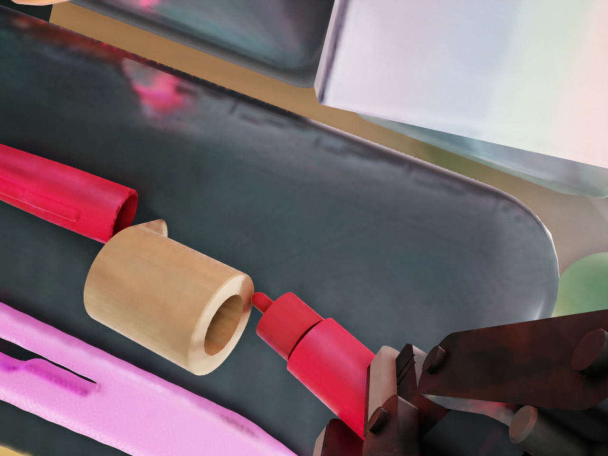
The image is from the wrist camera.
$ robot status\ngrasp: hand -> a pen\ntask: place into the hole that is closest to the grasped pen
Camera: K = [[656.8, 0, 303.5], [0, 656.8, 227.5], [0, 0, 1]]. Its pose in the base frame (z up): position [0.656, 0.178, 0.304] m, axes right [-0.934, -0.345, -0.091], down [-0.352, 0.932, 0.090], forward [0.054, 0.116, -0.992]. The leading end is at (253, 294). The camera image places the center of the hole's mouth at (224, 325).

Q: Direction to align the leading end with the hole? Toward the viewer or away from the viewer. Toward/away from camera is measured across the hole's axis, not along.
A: Toward

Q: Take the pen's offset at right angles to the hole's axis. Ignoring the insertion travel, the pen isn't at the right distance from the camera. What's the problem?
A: It's too far from the camera.

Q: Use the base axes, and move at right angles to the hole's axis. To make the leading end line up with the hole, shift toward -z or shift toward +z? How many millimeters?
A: +z, 10.2 mm

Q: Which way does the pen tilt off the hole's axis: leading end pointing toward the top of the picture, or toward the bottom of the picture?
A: Up

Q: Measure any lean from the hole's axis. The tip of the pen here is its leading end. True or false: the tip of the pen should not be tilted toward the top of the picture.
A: True

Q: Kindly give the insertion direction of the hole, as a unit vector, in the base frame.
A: [0.95, 0.00, -0.30]

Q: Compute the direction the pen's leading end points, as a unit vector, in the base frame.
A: [0.90, -0.24, -0.37]

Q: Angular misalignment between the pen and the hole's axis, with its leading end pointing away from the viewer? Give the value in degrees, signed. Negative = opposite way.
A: 1.0

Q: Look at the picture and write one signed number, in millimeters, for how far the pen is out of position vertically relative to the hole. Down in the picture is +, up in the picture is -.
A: -11.1 mm

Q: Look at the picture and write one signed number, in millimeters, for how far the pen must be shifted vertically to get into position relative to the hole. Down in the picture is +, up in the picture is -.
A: +11.1 mm

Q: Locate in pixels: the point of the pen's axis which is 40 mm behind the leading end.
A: (358, 387)

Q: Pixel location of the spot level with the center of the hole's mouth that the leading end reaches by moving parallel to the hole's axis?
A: (251, 294)
